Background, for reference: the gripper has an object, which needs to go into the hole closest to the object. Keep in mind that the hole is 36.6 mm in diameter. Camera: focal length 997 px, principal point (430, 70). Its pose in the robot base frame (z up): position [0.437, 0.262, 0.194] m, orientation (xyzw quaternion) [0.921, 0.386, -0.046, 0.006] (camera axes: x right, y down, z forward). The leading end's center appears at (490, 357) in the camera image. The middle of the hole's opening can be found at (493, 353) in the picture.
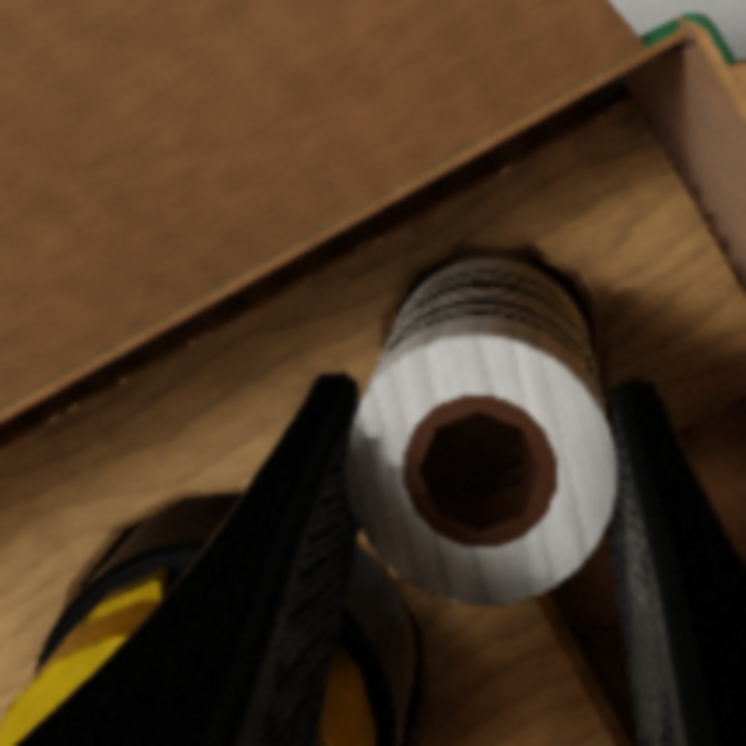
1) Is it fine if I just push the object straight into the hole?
No. Swing the object's rear end 3° toward the top of the picture, pivoting on its leading end. Then slide it straight in.
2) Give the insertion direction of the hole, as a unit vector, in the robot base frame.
[0.00, 0.00, -1.00]
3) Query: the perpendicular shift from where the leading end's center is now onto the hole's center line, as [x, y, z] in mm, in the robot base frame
[0.5, 0.0, 0.0]
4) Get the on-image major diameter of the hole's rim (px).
229
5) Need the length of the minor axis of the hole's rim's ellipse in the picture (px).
219
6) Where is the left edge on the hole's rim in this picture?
(381, 350)
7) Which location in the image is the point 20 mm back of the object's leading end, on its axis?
(486, 398)
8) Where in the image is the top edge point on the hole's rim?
(493, 239)
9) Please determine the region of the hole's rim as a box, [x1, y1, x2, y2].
[383, 242, 605, 465]
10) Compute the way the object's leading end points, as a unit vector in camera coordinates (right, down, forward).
[0.09, -0.02, 1.00]
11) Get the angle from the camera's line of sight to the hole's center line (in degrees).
14
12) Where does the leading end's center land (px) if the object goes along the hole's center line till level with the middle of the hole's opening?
(491, 351)
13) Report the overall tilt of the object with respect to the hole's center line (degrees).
3
